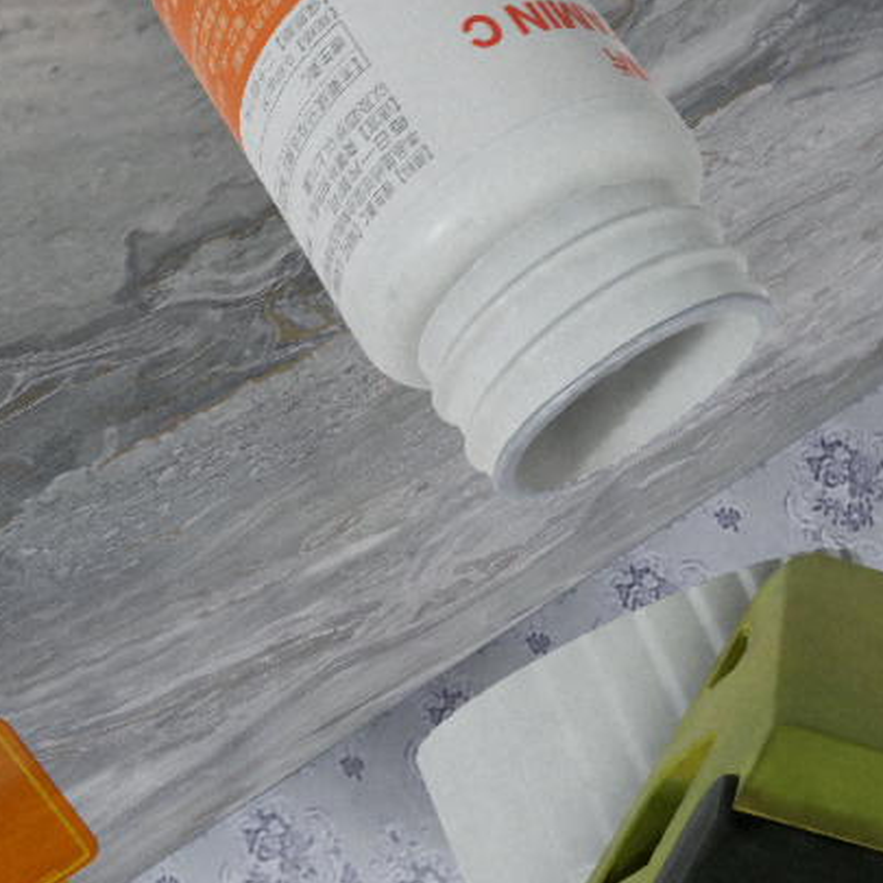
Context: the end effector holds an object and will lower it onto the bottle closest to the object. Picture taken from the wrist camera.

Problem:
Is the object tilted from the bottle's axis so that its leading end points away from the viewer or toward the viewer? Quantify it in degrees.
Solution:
4° away
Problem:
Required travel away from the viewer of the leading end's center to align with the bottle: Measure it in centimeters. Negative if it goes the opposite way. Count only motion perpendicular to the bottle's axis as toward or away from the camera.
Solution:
1.87
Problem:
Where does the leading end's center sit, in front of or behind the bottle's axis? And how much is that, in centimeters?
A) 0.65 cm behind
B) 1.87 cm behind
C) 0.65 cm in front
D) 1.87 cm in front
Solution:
D
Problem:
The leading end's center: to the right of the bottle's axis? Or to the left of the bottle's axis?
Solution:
Left
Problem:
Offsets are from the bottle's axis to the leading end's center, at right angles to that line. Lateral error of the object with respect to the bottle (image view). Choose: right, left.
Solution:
Left
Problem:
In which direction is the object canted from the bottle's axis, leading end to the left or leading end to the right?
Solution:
Right
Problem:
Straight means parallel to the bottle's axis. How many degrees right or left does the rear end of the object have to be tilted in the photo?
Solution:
7° right.
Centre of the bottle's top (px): [638, 408]
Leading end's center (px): [640, 663]
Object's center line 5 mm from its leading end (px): [665, 716]
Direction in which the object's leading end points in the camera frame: [-0.39, -0.85, 0.36]
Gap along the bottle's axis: 2.46 cm
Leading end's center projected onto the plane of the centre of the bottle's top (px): [495, 436]
